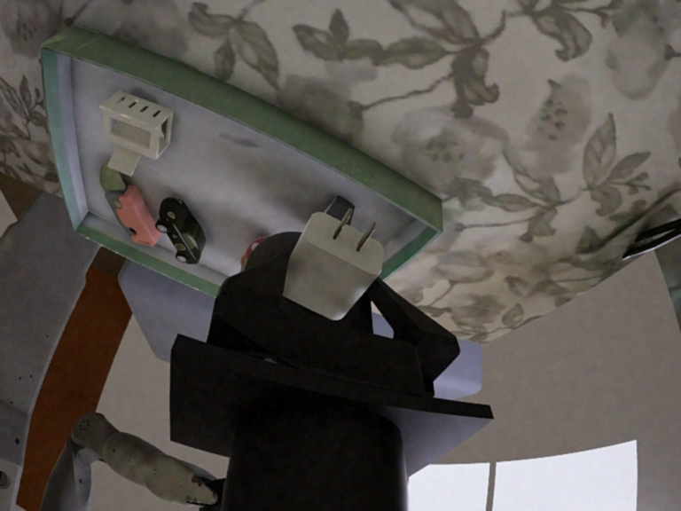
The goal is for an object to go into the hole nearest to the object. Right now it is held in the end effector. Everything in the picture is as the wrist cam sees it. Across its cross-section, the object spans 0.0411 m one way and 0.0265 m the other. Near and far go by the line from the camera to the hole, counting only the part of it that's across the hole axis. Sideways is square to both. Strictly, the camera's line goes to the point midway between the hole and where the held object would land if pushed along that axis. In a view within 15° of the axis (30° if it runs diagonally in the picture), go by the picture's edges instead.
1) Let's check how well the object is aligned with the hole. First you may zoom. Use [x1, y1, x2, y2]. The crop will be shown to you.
[240, 160, 450, 370]
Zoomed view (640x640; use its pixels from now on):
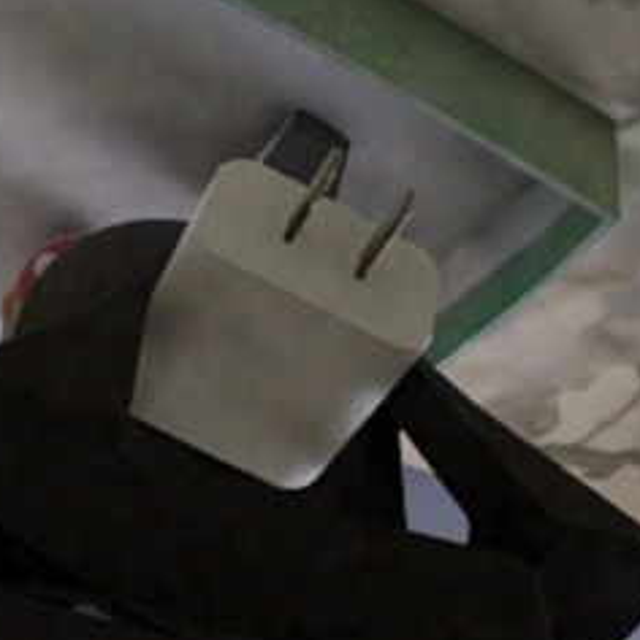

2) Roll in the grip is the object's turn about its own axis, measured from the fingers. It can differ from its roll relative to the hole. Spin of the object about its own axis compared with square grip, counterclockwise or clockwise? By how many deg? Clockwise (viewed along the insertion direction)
9° clockwise

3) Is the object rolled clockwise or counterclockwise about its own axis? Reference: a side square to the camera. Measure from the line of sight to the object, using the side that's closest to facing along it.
counterclockwise

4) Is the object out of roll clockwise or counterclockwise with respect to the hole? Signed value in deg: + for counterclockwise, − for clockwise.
0

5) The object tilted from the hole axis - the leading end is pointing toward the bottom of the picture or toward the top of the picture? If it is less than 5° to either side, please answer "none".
down

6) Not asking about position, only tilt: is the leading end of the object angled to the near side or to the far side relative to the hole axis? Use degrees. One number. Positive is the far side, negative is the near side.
-8

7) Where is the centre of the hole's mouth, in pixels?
(204, 391)

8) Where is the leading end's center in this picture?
(223, 401)

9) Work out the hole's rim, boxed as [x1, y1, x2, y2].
[93, 293, 306, 492]

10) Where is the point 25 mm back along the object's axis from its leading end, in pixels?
(279, 317)

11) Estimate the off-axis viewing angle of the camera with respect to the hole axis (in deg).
33

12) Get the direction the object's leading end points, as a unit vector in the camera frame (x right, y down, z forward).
[-0.43, 0.64, 0.64]

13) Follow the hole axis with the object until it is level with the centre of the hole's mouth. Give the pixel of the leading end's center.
(210, 412)

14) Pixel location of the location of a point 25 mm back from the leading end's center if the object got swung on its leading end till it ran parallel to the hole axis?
(288, 347)
